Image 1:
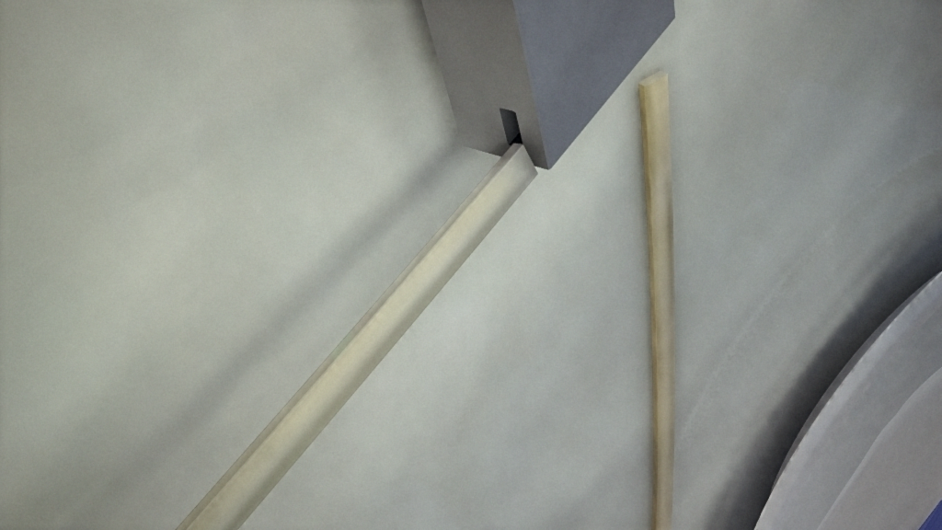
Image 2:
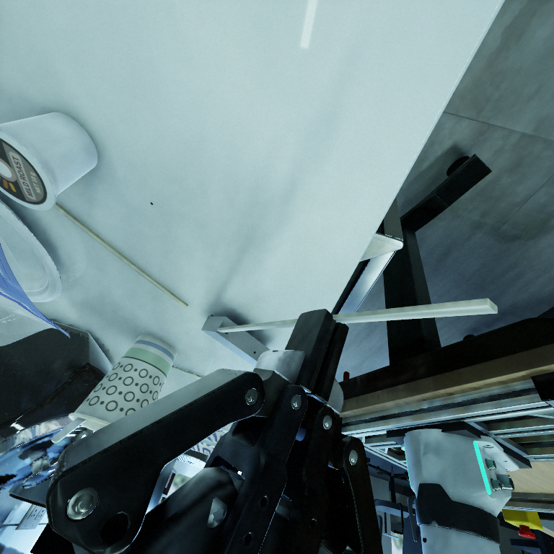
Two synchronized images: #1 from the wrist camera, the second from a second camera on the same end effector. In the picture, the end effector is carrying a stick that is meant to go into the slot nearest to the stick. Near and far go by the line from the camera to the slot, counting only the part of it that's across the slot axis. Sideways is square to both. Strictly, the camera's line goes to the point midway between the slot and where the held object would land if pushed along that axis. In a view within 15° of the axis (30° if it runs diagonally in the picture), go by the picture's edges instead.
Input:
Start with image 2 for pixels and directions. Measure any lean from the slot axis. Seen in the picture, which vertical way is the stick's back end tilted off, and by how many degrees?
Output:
Up, 4°

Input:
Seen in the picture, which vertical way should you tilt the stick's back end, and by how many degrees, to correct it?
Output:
Down, 4°

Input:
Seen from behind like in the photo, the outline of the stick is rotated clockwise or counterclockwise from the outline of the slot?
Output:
counterclockwise

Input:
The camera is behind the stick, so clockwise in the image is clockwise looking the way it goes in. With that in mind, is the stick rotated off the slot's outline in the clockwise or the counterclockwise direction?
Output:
It's rotated off in the counterclockwise direction.

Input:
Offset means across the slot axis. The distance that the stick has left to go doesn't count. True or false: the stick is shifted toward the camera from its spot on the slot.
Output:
True

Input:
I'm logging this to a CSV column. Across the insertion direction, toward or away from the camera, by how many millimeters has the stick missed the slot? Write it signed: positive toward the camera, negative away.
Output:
5.4

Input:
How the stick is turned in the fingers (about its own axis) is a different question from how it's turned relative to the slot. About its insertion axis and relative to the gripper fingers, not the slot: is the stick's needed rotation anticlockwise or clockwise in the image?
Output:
clockwise

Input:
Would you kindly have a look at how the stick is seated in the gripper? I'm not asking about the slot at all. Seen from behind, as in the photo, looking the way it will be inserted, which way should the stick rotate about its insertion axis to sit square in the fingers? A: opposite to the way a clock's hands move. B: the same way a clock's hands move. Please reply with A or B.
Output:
B
